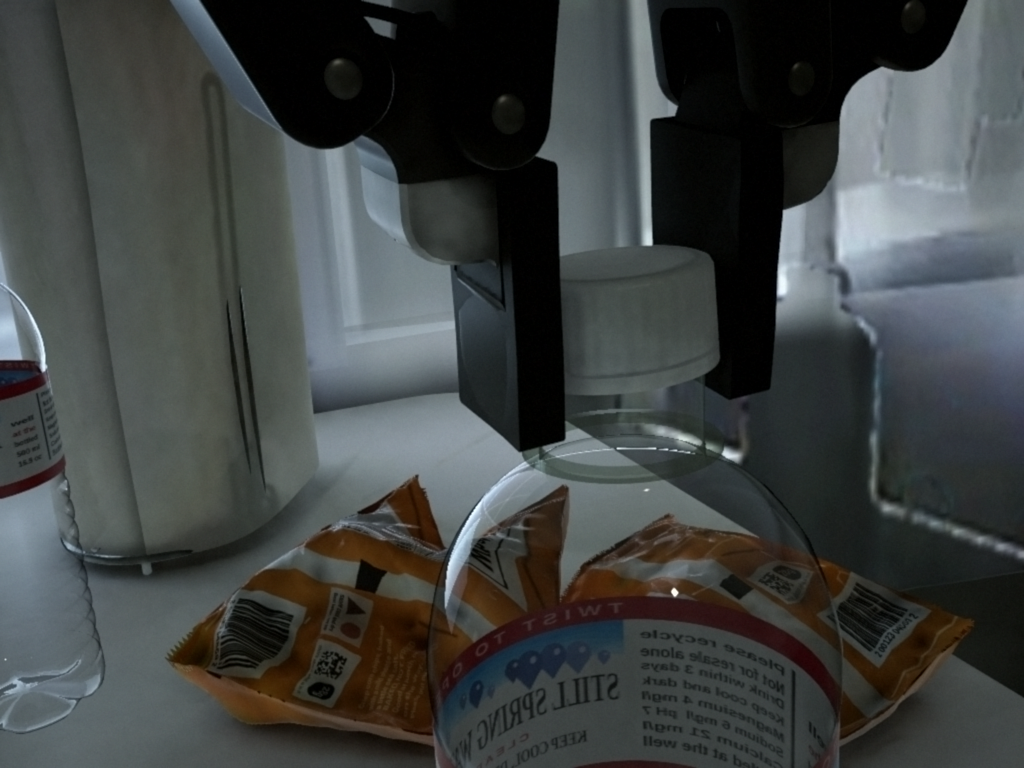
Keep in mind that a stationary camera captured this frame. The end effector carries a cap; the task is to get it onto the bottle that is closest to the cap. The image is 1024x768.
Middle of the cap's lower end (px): [619, 363]
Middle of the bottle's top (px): [621, 437]
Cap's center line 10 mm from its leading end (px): [614, 295]
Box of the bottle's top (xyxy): [521, 406, 723, 473]
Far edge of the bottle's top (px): [620, 406]
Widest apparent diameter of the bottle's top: 202 px
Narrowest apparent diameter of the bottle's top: 67 px
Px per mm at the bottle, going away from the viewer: 2.2
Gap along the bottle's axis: 11.3 mm

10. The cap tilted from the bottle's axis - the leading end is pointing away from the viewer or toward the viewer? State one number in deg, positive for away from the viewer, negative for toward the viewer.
1

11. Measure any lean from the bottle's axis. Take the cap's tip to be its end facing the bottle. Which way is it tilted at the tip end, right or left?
right

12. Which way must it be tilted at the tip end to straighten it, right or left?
left
